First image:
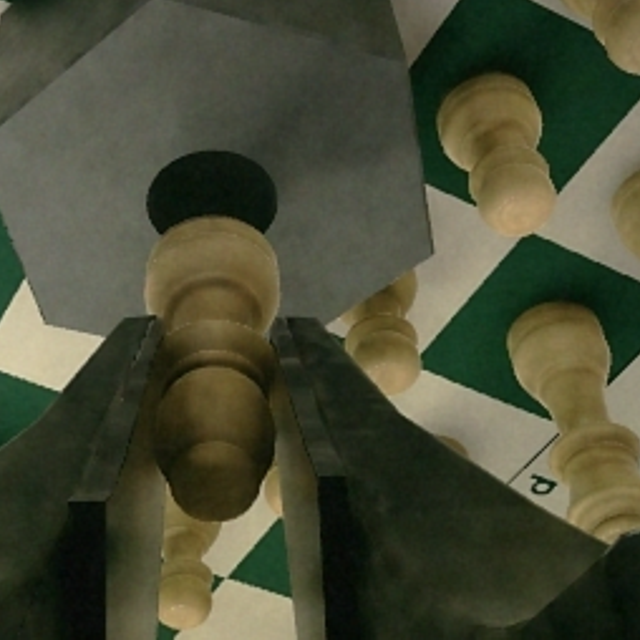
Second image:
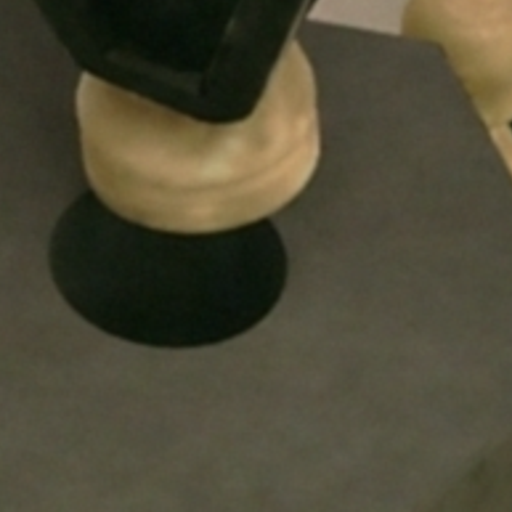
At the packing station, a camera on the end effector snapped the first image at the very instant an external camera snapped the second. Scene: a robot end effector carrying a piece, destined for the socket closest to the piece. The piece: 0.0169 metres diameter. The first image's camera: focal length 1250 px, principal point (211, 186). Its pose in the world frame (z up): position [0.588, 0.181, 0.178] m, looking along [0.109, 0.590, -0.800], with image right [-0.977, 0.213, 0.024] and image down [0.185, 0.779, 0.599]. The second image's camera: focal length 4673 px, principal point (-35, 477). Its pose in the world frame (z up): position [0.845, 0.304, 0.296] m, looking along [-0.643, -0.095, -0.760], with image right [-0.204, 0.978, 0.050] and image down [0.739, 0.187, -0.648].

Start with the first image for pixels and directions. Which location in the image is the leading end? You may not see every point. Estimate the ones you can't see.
(212, 271)
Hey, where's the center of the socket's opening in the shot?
(212, 203)
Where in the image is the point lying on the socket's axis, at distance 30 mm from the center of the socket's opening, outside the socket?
(218, 361)
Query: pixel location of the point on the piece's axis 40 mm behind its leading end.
(215, 478)
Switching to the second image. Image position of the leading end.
(201, 154)
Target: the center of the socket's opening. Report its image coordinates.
(167, 259)
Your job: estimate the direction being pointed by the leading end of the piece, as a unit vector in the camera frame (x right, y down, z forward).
[0.11, 0.68, 0.72]
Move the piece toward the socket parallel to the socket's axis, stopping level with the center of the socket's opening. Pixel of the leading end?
(187, 269)
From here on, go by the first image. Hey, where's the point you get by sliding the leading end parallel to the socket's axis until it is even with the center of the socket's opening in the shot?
(209, 213)
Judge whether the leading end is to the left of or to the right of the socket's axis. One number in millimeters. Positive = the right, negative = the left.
-0.4
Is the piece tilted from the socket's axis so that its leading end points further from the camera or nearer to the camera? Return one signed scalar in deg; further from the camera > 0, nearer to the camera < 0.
10
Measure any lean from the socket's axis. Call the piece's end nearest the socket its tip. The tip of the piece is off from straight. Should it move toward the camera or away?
toward
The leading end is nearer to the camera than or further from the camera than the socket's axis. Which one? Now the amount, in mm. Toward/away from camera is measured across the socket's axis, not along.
further, 1.7 mm
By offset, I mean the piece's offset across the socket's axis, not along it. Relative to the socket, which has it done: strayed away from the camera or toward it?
away
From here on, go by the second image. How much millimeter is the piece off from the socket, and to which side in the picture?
1.5 mm to the right
